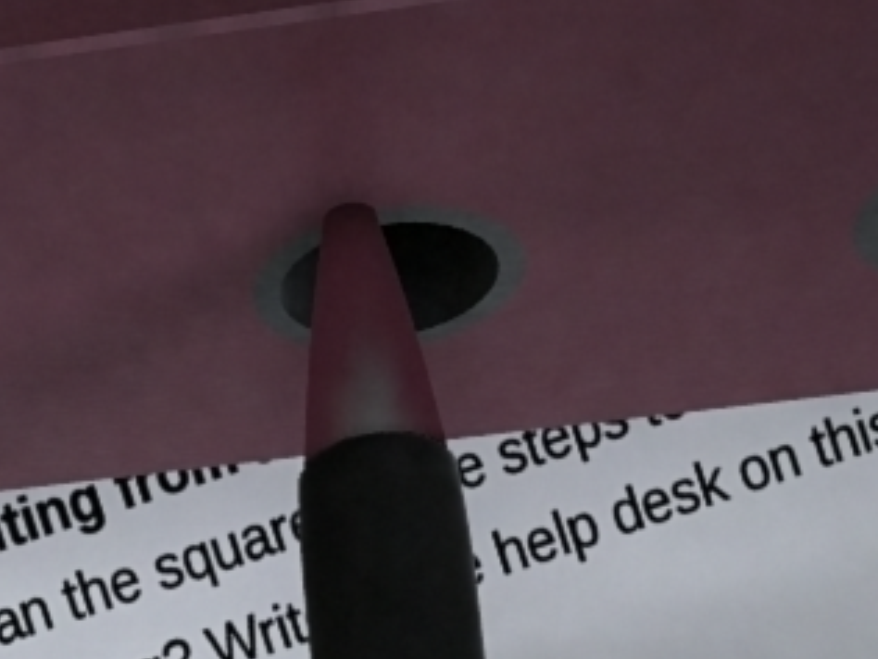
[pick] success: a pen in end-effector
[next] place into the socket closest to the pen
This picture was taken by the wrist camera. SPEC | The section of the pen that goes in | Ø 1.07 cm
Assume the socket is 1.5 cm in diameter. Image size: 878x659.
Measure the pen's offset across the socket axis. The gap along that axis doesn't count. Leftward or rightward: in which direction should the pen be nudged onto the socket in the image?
Rightward
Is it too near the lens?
Yes
